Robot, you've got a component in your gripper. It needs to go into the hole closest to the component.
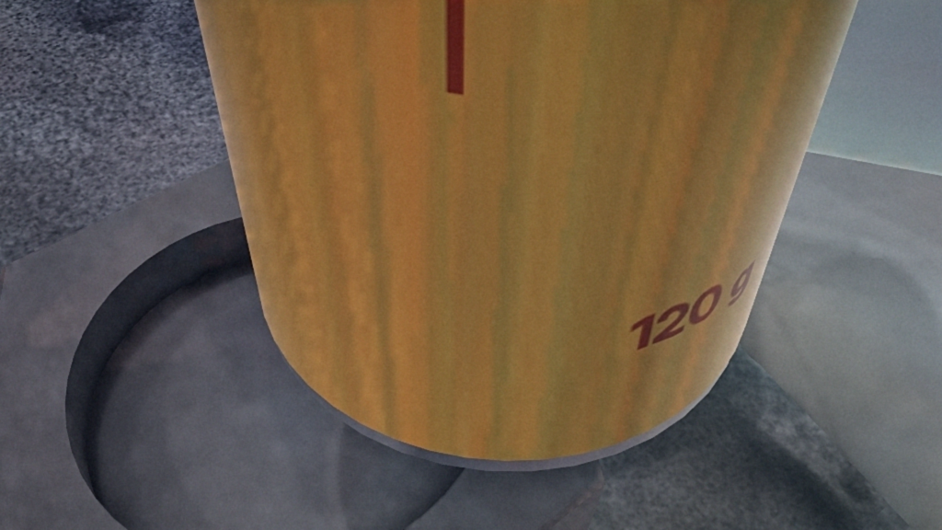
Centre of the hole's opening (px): (284, 367)
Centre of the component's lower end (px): (503, 264)
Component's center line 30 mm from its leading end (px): (513, 84)
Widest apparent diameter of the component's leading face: 478 px
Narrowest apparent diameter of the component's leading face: 349 px
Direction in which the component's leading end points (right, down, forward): [-0.01, 0.69, 0.72]

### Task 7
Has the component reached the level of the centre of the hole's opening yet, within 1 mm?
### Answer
No
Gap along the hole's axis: 28.6 mm
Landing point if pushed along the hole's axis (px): (487, 375)

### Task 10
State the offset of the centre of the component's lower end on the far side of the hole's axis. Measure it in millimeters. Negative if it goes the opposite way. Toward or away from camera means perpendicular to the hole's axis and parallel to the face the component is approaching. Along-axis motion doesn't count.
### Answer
-2.7

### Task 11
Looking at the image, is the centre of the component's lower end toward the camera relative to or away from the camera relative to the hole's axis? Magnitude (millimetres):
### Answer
Toward, 2.7 mm

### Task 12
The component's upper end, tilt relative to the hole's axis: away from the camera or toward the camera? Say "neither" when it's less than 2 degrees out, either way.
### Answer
Away

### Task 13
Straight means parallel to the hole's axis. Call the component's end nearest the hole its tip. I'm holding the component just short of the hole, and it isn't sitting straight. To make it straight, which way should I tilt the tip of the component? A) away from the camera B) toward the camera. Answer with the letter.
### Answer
A

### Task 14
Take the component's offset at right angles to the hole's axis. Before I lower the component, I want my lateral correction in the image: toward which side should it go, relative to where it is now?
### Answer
The left.

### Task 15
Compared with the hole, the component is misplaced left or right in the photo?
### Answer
Right

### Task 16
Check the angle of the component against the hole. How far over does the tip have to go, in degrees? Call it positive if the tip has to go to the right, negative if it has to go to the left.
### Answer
-2°

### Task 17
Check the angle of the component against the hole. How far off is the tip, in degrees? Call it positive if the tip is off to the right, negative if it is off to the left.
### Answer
+2°
